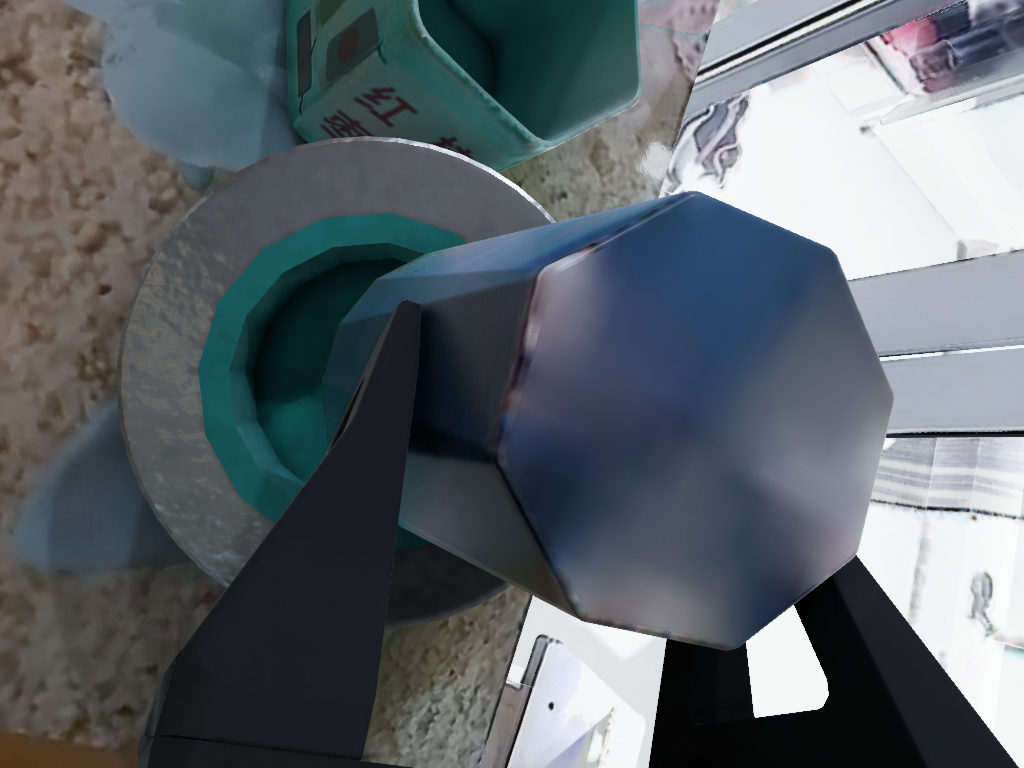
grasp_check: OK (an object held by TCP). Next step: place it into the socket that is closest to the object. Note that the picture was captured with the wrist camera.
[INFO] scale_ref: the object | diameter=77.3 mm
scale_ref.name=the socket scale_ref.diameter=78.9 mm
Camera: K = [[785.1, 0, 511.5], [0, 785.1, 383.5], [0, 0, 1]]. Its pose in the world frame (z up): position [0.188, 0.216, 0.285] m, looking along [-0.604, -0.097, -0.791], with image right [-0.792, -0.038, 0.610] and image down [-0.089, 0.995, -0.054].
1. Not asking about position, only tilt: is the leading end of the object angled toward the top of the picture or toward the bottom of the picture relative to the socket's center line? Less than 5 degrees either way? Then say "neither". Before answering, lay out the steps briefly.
Leading end at [467, 394]
50 mm back along its center line: [534, 402]
If it were straight, that would be at [479, 398]
The difference has a component of 4.8 px toward the bottom of the picture
At about 4.76 px/mm, that's 4.8 / 4.76 = 1.0 mm
Its tail end leans asin(1.0 / 50) = 1° that way, so its leading end points toward the top of the picture
So: neither
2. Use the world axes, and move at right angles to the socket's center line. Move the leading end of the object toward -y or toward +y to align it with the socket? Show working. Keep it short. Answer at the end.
Move to the right ≈ -25.8 mm, along [-0.85, -0.05, 0.53]
Move toward the bottom of the picture ≈ -3.0 mm, along [-0.09, 0.99, -0.06]
y: -25.8 × -0.05 + -3.0 × 0.99 = -1.7 mm
So: -y
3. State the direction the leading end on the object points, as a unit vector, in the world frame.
[-0.30, -0.10, -0.95]
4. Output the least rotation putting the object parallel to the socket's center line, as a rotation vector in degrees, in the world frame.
[0, 14, -1]
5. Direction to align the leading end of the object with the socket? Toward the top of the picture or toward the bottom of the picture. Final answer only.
Up
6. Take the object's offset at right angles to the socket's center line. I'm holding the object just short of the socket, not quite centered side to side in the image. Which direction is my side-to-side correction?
Leftward.
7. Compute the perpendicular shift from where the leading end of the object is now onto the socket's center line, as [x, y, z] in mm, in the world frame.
[22.2, -1.7, -13.4]
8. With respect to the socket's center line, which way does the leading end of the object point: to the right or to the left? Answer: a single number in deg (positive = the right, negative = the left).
-14
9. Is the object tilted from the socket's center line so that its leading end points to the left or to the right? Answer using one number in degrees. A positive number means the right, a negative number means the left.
-14
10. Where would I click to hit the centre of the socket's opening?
[375, 383]
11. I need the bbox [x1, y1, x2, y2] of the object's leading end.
[322, 251, 596, 536]
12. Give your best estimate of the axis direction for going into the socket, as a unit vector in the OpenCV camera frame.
[-0.10, 0.00, 0.99]
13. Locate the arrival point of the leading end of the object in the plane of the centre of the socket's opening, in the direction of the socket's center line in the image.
[466, 394]
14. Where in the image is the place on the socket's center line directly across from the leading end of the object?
[372, 383]
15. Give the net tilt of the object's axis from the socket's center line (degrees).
14 degrees
